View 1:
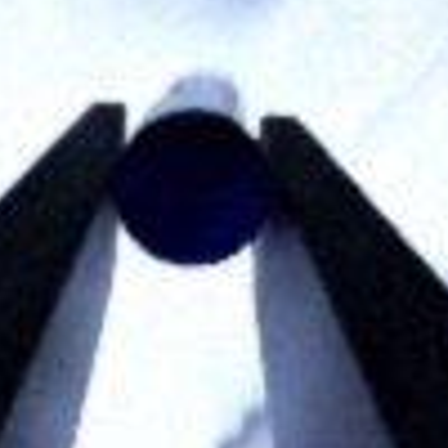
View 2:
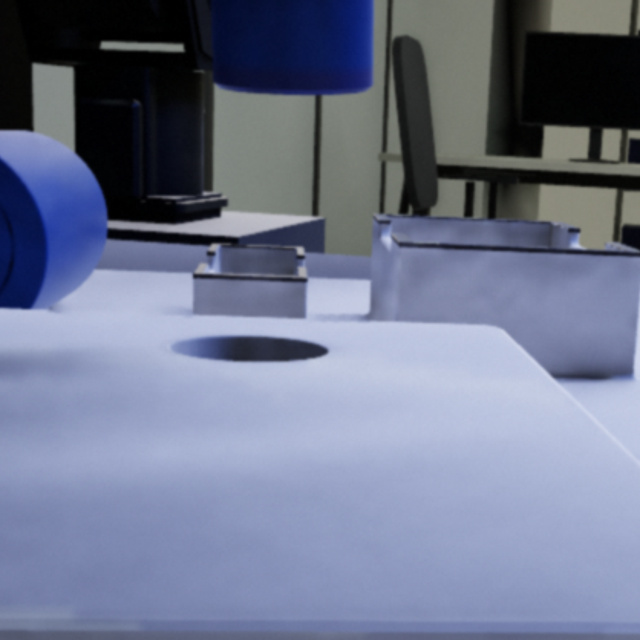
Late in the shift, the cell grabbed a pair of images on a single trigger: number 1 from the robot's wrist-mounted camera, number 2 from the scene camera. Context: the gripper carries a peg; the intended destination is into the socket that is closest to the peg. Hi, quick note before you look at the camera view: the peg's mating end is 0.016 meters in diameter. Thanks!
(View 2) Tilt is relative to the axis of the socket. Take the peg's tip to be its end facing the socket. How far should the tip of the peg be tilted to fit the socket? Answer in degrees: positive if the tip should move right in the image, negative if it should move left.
-2°
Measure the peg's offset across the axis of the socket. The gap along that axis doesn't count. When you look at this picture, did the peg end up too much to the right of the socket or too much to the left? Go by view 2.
right
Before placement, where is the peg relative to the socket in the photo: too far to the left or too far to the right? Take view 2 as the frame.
It's too far to the right.
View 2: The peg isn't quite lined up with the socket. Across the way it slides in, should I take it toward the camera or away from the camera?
away
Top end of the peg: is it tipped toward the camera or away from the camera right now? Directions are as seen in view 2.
toward
